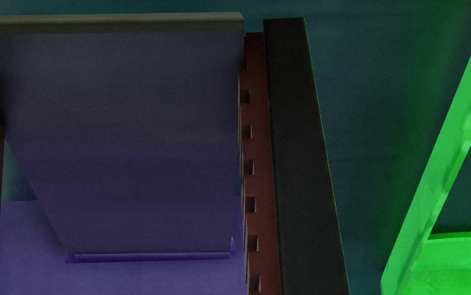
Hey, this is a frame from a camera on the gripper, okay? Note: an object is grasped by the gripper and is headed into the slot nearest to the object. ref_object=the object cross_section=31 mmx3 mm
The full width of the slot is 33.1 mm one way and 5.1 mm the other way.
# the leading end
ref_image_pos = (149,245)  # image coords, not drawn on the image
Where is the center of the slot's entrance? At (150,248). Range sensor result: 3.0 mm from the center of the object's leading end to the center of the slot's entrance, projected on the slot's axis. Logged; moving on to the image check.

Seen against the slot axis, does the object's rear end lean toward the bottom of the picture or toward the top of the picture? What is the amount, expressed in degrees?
2° up
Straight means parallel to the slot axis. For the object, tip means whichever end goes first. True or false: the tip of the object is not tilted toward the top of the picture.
True
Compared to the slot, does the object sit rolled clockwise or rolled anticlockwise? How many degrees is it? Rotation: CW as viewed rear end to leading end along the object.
1° clockwise
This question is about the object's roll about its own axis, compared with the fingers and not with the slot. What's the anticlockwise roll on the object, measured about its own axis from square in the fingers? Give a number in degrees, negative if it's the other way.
-1
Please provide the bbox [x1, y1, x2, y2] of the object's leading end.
[67, 237, 230, 254]
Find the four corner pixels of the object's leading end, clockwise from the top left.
(68,239), (230,237), (230,252), (67,254)
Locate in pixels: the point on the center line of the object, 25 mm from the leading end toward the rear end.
(140,207)
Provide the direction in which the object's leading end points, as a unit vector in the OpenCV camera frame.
[0.01, 0.42, 0.91]
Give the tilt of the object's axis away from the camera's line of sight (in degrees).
15
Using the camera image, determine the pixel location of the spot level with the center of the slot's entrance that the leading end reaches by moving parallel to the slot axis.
(149,249)
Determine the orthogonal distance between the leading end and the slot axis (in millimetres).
0
